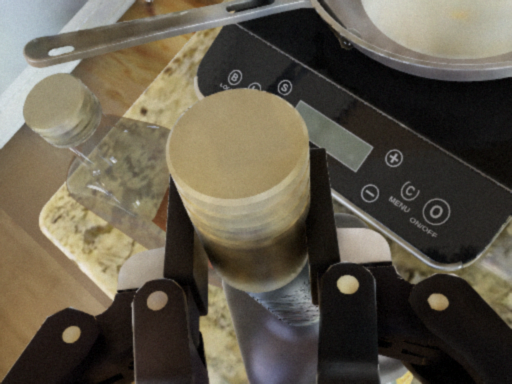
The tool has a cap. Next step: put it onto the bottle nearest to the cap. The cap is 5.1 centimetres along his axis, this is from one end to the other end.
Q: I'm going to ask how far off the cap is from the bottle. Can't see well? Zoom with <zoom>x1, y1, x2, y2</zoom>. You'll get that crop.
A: <zoom>130, 84, 430, 384</zoom>
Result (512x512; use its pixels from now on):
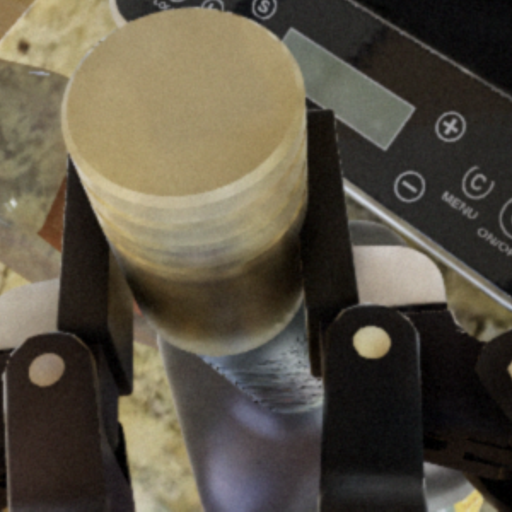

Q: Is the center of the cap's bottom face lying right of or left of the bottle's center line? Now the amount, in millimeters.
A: 1 mm right

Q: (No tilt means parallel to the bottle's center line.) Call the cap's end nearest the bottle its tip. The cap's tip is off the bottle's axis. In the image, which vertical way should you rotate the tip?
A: Up

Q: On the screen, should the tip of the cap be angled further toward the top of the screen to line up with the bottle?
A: Yes

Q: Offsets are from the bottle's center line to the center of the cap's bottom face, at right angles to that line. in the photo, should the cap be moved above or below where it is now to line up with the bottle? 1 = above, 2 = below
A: 1
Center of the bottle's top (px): x=238, y=289
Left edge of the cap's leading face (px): x=133, y=274
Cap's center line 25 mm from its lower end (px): x=203, y=200
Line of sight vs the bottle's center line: 21.1°
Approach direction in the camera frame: [0.25, 0.38, 0.89]
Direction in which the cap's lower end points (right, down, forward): [0.10, 0.52, 0.85]
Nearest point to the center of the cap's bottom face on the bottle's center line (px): x=216, y=262
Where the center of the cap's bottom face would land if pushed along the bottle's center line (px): x=242, y=300
